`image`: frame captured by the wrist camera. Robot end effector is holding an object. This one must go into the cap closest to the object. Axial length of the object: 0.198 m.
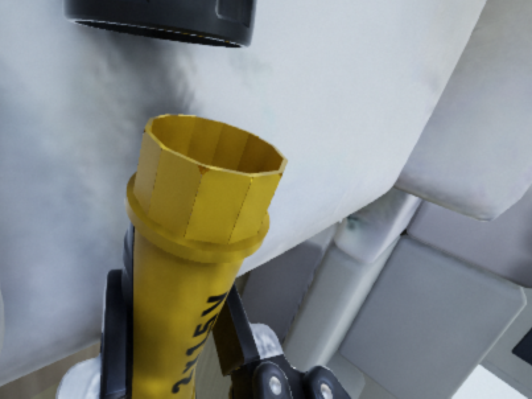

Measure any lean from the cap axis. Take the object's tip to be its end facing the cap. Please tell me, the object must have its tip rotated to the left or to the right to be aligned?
To the left.

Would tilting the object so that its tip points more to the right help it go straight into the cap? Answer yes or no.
no

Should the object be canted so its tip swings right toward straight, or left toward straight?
Left

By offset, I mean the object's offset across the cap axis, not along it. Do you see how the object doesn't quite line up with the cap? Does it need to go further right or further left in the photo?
It needs to go further left.

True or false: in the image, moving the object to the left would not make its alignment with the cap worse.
True

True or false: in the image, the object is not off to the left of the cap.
True
